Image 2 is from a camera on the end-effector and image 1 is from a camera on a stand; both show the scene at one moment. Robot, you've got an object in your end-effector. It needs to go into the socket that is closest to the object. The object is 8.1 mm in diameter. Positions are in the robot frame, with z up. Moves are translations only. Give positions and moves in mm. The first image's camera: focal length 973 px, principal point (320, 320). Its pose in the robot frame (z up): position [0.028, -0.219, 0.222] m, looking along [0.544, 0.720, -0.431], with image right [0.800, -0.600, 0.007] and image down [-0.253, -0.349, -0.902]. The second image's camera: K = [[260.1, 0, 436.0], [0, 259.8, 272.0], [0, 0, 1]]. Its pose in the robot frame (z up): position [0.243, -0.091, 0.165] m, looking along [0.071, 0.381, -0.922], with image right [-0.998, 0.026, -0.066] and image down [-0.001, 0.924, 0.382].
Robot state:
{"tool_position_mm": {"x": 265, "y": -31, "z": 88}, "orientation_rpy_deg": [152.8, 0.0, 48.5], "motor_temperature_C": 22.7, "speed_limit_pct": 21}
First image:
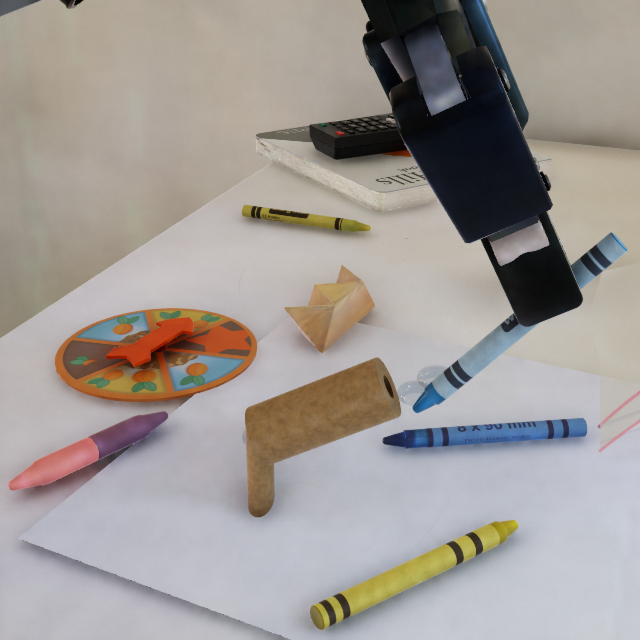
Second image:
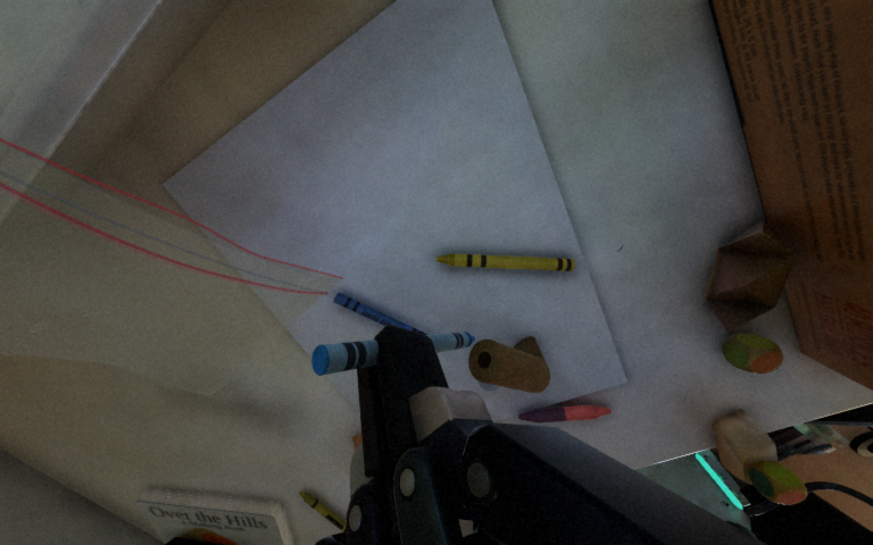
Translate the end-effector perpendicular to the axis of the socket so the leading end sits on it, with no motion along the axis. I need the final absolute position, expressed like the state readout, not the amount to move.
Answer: {"x": 263, "y": -26, "z": 98}

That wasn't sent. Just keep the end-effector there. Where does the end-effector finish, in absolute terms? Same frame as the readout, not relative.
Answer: {"x": 265, "y": -31, "z": 88}
